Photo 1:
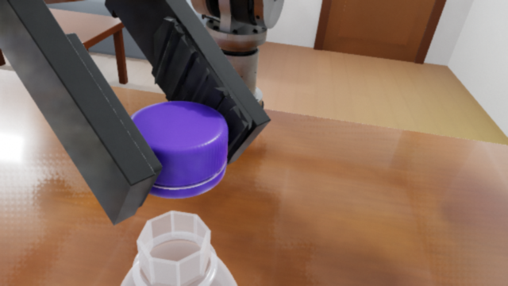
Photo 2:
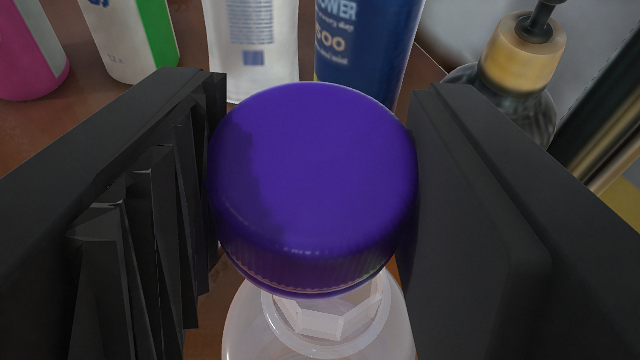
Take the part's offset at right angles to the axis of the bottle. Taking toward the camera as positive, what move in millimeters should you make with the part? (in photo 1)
5 mm
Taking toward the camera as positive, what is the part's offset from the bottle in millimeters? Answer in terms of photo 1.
-5 mm
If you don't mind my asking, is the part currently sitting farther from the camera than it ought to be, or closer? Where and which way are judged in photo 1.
farther
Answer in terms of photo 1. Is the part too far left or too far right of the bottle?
right
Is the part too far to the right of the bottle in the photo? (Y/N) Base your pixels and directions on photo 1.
Y
